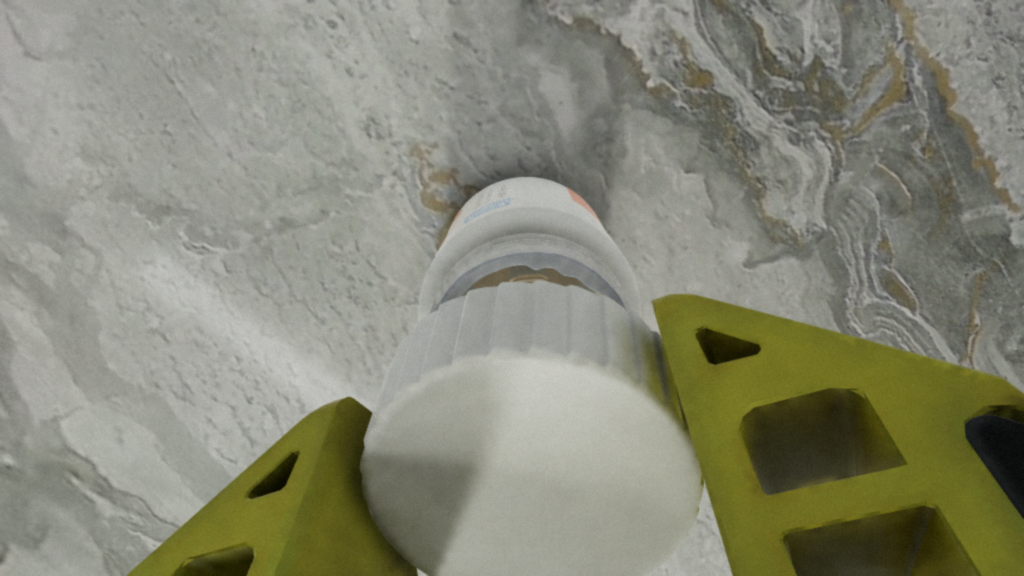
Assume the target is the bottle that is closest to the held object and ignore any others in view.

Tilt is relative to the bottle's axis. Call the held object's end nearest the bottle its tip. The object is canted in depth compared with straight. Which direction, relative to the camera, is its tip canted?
Toward the camera
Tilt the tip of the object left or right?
Left
